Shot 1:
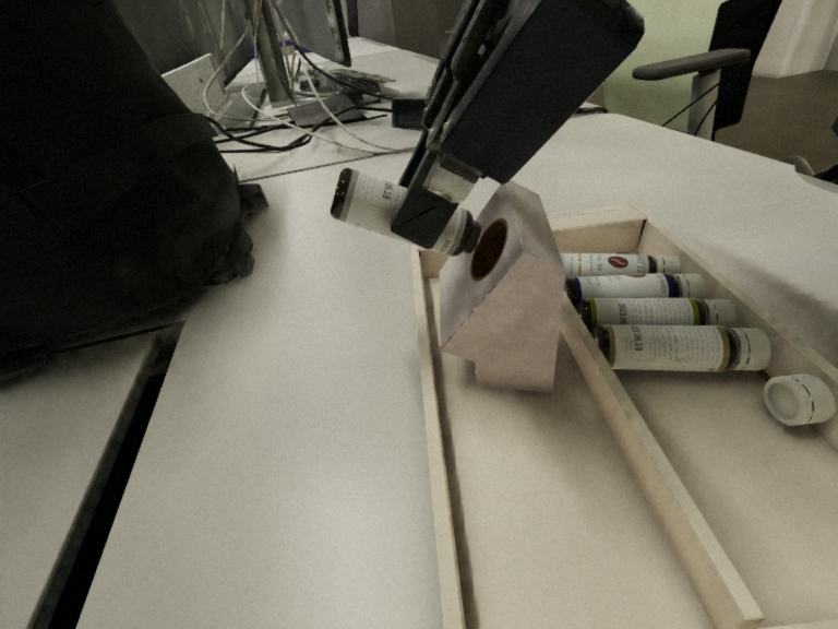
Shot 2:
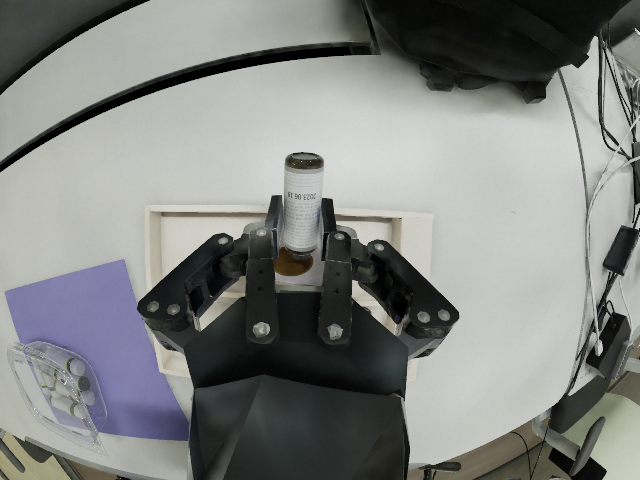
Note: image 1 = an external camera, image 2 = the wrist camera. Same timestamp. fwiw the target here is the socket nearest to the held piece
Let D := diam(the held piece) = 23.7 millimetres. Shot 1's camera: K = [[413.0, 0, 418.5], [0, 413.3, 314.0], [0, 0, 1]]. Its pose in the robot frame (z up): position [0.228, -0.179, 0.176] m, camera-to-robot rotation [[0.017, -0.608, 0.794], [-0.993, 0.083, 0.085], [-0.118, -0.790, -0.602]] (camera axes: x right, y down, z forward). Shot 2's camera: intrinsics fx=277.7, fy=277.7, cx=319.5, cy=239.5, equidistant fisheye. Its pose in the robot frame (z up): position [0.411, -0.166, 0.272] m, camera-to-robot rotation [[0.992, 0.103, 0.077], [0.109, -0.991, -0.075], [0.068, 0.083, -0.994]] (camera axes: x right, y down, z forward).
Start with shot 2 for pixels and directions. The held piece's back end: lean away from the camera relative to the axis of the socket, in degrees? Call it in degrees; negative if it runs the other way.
5.6

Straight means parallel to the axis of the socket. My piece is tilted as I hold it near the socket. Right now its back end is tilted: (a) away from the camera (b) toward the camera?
a

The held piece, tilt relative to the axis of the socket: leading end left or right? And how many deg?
left, 0.2°

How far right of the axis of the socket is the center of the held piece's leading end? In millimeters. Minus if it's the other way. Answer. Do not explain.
6.8

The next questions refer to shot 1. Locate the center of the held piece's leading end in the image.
[473, 238]

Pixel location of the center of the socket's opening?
[488, 249]

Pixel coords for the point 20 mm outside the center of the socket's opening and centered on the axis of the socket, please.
[452, 233]

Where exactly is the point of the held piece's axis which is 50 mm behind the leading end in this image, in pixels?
[376, 205]

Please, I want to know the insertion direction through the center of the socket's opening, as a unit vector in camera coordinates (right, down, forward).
[0.89, 0.33, 0.31]

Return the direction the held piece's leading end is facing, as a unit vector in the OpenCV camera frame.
[0.93, 0.25, 0.25]

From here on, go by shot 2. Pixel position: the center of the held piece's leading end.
[300, 253]

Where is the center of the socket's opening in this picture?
[290, 260]

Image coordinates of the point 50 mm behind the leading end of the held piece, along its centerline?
[303, 185]

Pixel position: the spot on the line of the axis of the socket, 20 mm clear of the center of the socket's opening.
[290, 238]

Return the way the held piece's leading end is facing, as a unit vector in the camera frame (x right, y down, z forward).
[-0.07, 0.84, 0.53]

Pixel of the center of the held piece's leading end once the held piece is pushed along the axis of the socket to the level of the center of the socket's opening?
[300, 260]

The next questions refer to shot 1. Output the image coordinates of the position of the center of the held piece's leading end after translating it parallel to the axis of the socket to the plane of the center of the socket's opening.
[485, 243]
